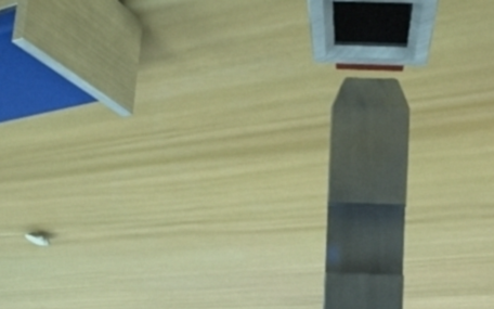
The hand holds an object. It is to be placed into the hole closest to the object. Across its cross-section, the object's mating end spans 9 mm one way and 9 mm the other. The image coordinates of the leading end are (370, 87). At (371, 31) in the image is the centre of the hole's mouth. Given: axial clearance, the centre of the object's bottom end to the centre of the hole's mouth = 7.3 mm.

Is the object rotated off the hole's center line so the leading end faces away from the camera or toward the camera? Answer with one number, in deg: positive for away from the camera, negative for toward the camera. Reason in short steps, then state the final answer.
If it were straight, the object would be seen about 61° from end-on
It's seen about 69° from end-on
Its rear end leans 69 - 61 = 8° away from the camera, so its leading end points toward the camera
=> -8

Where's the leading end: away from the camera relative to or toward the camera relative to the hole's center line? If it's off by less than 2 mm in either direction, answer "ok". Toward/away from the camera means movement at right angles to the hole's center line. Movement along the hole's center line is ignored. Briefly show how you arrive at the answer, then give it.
Leading end at (370, 87), hole at (371, 31)
Gap along the axis ≈ 7.3 mm
Pushed straight in, it lands at (373, 31)
Its miss has a component of 0.2 px away from the camera
Scale that way ≈ 4.9 px/mm
Offset = 0.2 / 4.9 = 0.0 mm
=> ok

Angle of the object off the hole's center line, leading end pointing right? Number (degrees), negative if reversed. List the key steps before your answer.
Leading end at (370, 87)
20 mm back along its center line: (364, 253)
If it were straight, that would be at (362, 247)
The difference has a component of 2.0 px right
At about 8.55 px/mm, that's 2.0 / 8.55 = 0.2 mm
Its rear end leans asin(0.2 / 20) = 1° that way, so its leading end points left
=> -1
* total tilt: 8°
